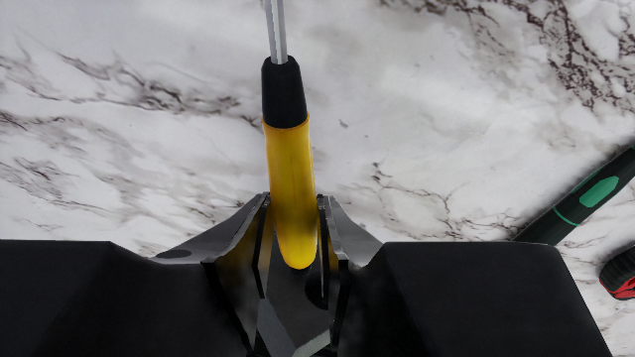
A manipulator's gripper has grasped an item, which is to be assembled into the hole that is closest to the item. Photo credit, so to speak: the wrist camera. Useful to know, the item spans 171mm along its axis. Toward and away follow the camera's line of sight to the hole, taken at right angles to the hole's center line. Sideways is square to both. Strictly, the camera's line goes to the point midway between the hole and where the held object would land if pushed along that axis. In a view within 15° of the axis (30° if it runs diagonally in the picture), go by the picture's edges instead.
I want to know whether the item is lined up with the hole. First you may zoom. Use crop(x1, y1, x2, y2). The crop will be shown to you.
crop(220, 167, 410, 357)
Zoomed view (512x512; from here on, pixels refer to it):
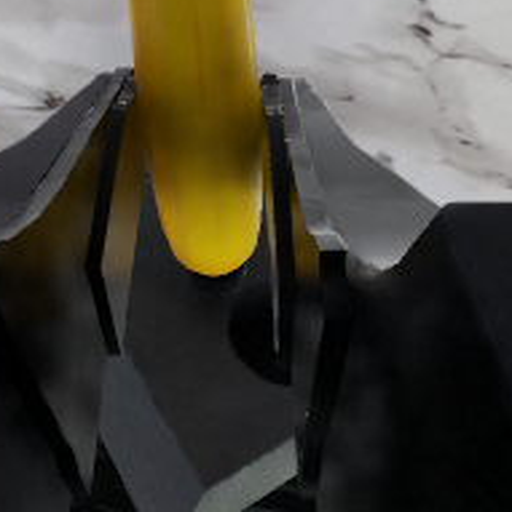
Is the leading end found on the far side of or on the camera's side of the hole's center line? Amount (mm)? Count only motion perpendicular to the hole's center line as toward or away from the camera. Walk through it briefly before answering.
Leading end at (218, 277), hole at (282, 330)
Gap along the axis ≈ 3.2 mm
Pushed straight in, it lands at (214, 285)
Its miss has a component of 6.5 px away from the camera
Scale that way ≈ 4.13 px/mm
Offset = 6.5 / 4.13 = 1.6 mm
Answer: Far side, 1.6 mm
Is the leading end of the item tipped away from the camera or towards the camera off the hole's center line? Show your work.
Leading end at (218, 277)
50 mm back along its center line: (202, 128)
If it were straight, that would be at (285, 125)
The difference has a component of 32.8 px towards the camera
At about 4.29 px/mm, that's 32.8 / 4.29 = 7.6 mm
Its back end leans asin(7.6 / 50) = 9° that way, so its leading end points away from the camera
Answer: Away
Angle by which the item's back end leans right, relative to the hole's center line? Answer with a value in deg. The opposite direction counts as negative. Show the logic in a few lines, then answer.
Leading end at (218, 277)
50 mm back along its center line: (202, 128)
If it were straight, that would be at (285, 125)
The difference has a component of 69.7 px left
At about 5.81 px/mm, that's 69.7 / 5.81 = 12.0 mm
Its back end leans asin(12.0 / 50) = 14° that way, so its leading end points right
Answer: -14
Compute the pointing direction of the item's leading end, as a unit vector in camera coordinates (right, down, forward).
[0.02, 0.71, 0.70]
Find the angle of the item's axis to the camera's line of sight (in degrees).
29°
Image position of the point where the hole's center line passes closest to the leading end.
(286, 322)
